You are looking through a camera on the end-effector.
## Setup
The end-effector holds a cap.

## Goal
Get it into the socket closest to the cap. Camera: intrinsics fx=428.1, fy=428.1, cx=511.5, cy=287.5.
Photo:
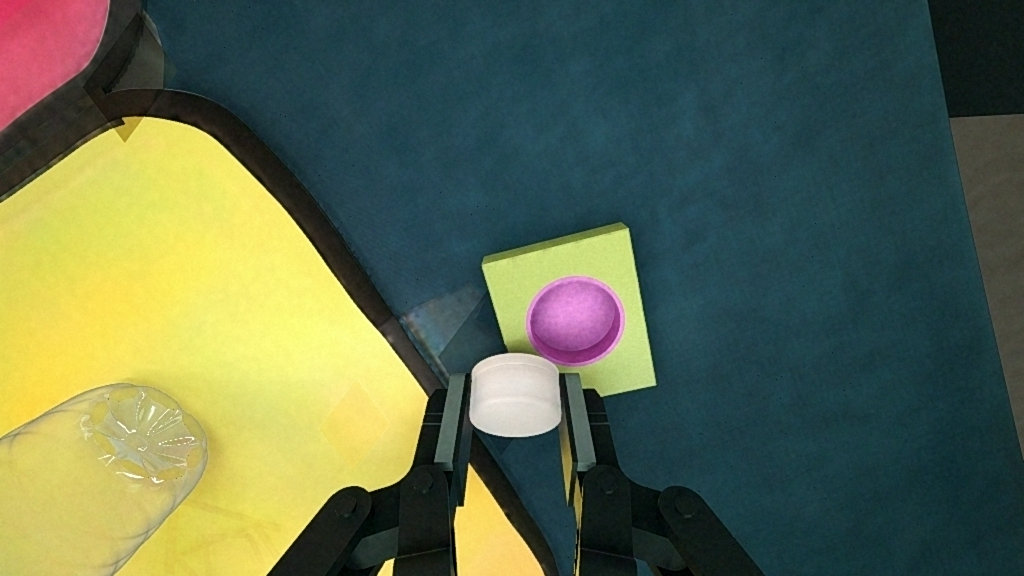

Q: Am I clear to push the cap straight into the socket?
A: No. Swing the cap's tail end 3° right and 31° towards the camera, pivoting on its leading end. Move the cap 24.5 mm right and 11.9 mm towards the camera. Then slide it straight in.
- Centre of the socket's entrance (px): (575, 323)
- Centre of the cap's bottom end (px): (515, 375)
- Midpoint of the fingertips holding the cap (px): (515, 404)
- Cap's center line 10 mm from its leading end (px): (515, 401)
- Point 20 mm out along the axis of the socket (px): (582, 346)
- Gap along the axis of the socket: 14.0 mm
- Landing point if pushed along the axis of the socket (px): (515, 357)
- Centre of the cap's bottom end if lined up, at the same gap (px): (579, 339)
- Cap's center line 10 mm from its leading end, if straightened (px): (515, 391)
